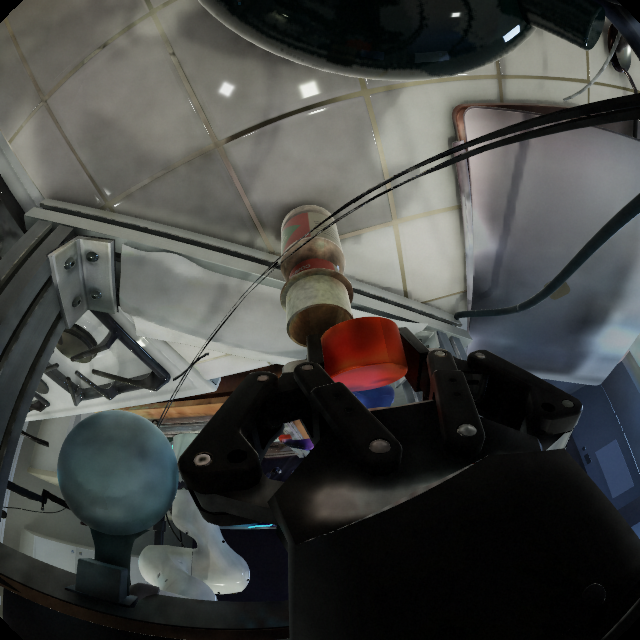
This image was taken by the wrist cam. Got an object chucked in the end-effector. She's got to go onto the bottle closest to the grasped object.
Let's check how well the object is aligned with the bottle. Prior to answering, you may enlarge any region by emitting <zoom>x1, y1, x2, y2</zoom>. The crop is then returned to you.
<zoom>200, 250, 410, 460</zoom>
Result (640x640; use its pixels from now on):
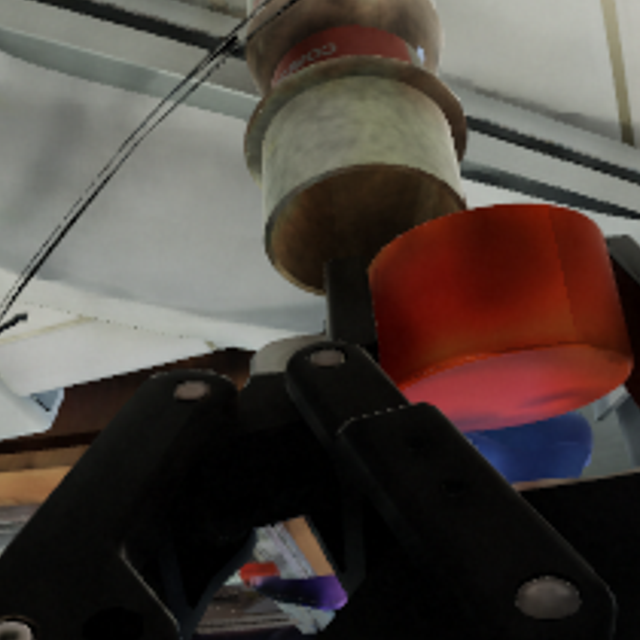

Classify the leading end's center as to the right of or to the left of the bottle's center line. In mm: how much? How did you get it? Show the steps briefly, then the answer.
Leading end at (486, 263), bottle at (367, 237)
Gap along the axis ≈ 8.7 mm
Pushed straight on, it lands at (478, 227)
Its miss has a component of 110.9 px to the right
Scale that way ≈ 5.48 px/mm
Offset = 110.9 / 5.48 = 20.2 mm
So: 20.2 mm right

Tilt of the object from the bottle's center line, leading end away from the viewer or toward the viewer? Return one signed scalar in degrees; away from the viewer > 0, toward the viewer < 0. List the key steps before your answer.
Leading end at (486, 263)
20 mm back along its center line: (505, 368)
If it were straight, that would be at (507, 357)
The difference has a component of 13.8 px away from the viewer
At about 3.16 px/mm, that's 13.8 / 3.16 = 4.4 mm
Its back end leans asin(4.4 / 20) = 13° that way, so its leading end points toward the viewer
So: -13
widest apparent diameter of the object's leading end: 240 px
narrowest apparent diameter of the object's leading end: 104 px
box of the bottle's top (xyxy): [263, 162, 470, 300]
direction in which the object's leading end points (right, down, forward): [-0.11, -0.86, 0.50]
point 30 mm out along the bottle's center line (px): (384, 376)
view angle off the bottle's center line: 49°
